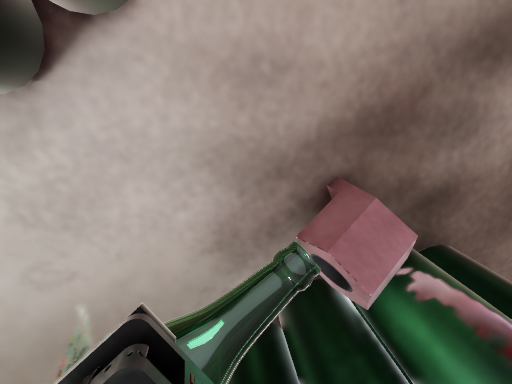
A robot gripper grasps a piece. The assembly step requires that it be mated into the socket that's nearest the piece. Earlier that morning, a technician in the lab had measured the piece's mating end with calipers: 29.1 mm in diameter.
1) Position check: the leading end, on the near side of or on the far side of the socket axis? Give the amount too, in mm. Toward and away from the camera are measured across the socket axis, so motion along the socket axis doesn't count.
Unclear from this view: somewhere between 11 mm to the near side and 1 mm to the far side. I'd look again from closer, or from another side.
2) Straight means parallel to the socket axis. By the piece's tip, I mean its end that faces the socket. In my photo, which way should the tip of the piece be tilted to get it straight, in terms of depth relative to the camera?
Away from the camera
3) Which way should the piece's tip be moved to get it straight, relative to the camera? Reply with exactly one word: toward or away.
away
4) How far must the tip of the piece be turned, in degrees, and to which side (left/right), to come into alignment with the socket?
6 degrees, left
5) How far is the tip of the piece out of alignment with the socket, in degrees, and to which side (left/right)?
6 degrees, right
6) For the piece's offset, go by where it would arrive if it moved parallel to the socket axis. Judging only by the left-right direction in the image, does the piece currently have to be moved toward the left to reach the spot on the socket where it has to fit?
No
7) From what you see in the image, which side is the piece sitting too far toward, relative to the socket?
The left
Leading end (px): (307, 255)
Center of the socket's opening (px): (330, 272)
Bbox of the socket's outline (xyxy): [312, 255, 350, 290]
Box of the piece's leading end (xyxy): [294, 239, 321, 271]
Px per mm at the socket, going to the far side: 0.4
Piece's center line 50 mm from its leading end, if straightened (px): (253, 313)
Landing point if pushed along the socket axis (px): (310, 252)
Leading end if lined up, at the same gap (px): (327, 275)
